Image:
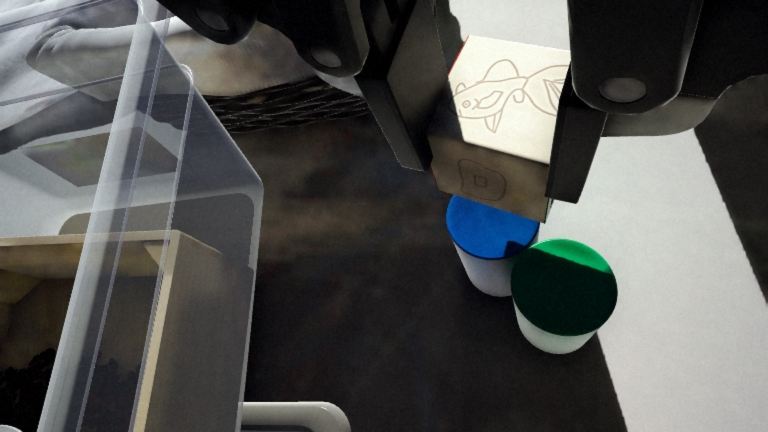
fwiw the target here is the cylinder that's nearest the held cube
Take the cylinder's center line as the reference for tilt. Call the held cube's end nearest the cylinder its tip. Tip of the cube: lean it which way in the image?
Right

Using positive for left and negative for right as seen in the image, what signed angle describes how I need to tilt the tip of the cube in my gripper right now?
-2°
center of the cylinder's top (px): [491, 214]
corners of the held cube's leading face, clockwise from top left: [477, 108], [581, 132], [544, 225], [437, 190]
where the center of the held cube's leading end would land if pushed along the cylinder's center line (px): [510, 191]
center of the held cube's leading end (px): [508, 161]

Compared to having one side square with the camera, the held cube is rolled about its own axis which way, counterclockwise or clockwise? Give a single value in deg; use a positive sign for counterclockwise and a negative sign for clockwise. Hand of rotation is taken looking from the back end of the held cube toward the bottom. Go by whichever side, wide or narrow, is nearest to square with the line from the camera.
-22

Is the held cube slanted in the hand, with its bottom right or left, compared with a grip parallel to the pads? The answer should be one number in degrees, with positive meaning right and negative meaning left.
0

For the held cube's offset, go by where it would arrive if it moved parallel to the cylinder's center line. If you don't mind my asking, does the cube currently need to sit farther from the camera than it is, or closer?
closer

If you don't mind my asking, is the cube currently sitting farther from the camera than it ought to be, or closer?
farther

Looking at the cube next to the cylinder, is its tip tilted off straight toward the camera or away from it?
Its tip is tilted off toward the camera.

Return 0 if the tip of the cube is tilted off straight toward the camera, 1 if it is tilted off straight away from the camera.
0
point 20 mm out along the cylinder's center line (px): [487, 189]
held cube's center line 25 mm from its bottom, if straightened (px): [504, 111]
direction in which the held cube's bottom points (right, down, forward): [0.26, 0.41, 0.88]

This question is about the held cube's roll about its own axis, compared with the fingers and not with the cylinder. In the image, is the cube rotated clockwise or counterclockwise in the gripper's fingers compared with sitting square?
clockwise
